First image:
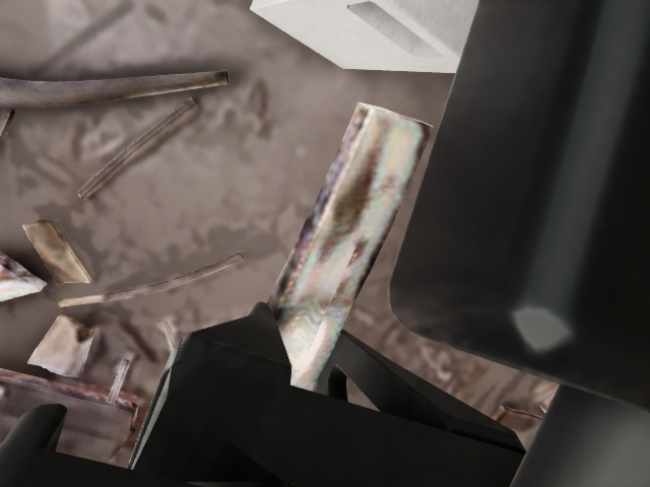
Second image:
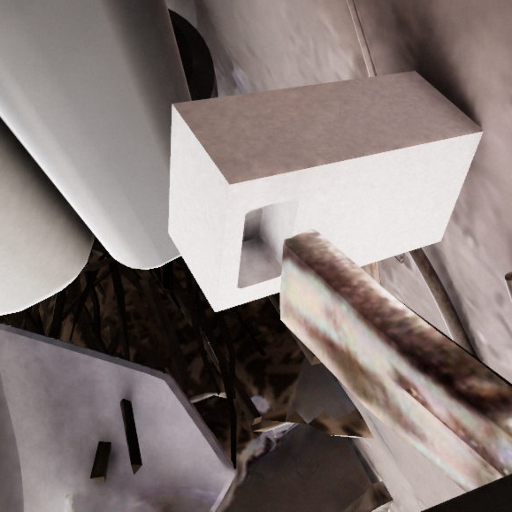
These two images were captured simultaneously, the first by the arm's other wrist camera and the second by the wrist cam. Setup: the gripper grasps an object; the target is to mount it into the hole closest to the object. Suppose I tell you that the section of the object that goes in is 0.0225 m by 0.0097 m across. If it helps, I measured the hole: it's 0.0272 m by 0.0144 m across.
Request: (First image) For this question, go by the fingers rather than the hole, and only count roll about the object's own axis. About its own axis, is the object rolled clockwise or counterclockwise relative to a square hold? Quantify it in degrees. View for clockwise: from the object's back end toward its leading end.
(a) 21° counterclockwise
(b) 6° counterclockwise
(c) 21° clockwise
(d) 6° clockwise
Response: c
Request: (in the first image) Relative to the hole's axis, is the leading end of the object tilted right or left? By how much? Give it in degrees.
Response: left, 2°
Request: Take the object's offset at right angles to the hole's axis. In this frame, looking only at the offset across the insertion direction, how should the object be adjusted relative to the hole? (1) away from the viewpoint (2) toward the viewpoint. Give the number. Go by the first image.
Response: 2
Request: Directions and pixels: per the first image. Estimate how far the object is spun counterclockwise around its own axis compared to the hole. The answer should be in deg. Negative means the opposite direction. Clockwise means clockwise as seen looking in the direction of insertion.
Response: -1
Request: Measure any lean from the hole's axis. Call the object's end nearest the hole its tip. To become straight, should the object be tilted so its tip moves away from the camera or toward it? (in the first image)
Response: It should be tilted so its tip moves away from the camera.
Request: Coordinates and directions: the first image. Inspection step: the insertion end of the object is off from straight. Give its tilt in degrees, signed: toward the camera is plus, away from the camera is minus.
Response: 11°
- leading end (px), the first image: (398, 111)
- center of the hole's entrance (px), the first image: (395, 32)
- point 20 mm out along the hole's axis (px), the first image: (363, 103)
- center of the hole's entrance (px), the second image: (267, 245)
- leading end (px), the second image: (293, 271)
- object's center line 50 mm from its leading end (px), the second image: (462, 416)
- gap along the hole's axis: 1.8 cm
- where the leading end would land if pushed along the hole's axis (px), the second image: (257, 220)
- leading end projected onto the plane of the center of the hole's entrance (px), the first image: (427, 49)
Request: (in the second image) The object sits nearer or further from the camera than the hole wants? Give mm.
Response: Nearer, 10 mm.
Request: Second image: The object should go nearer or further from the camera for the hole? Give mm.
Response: Further, 10 mm.
